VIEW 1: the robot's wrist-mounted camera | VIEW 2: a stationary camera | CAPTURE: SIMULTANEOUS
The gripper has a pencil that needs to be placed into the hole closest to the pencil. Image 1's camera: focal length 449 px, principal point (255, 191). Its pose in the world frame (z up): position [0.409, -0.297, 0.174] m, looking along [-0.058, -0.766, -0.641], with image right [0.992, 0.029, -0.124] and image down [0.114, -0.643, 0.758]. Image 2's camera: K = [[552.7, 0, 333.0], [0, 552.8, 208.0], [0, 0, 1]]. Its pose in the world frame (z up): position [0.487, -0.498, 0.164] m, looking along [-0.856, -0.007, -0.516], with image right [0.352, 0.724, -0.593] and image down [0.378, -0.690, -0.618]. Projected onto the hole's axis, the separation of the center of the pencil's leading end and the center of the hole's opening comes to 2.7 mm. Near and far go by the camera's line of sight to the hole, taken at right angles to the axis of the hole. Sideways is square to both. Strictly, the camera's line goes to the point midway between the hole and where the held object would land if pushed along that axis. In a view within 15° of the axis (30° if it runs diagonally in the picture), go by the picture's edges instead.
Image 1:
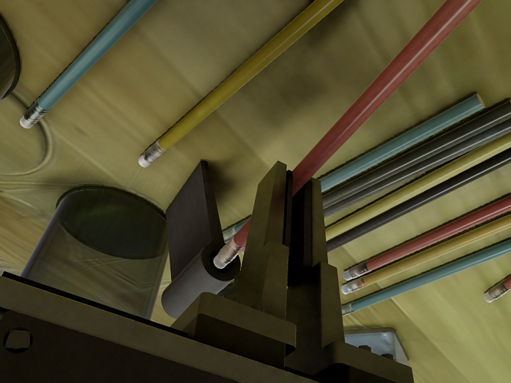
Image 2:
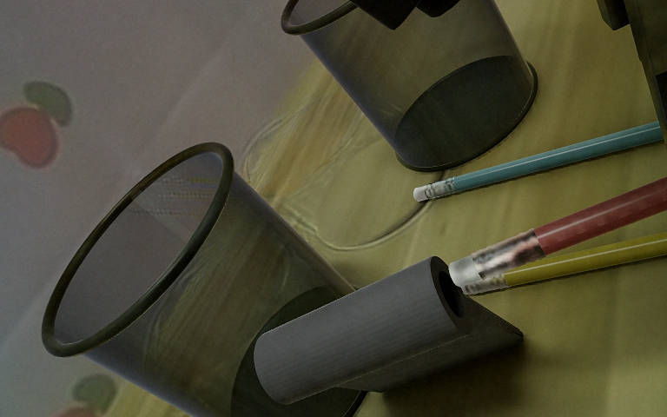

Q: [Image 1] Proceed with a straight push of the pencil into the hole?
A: Not yet. Tilt the pencil's rear end 2 degrees toward the bottom of the picture and 3 degrees toward the viewer, pivoting on its leading end. Shift the pencil 4.3 mm away from the viewer. Then push it straight in.

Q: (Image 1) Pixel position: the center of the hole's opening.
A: (221, 260)

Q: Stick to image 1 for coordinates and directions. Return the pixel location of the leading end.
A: (218, 263)

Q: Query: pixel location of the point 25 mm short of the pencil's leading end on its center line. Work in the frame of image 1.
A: (242, 237)

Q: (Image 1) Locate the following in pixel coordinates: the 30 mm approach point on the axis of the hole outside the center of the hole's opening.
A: (250, 233)

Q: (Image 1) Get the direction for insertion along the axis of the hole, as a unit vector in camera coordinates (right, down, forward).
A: [-0.48, 0.52, 0.71]

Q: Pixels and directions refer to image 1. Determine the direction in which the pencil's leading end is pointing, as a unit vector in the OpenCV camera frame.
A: [-0.49, 0.57, 0.66]

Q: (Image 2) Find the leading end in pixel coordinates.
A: (453, 276)

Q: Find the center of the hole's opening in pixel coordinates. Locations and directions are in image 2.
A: (451, 294)

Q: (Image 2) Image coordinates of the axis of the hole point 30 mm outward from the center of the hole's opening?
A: (564, 246)

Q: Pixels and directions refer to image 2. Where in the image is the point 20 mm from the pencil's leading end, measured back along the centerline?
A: (528, 247)

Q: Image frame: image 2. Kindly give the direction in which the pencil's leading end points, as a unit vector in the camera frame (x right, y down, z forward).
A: [-0.84, 0.40, 0.36]

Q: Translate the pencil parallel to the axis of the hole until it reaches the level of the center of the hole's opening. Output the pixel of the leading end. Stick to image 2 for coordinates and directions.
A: (443, 280)

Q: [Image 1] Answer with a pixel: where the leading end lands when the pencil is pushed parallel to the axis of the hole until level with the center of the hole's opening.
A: (216, 265)
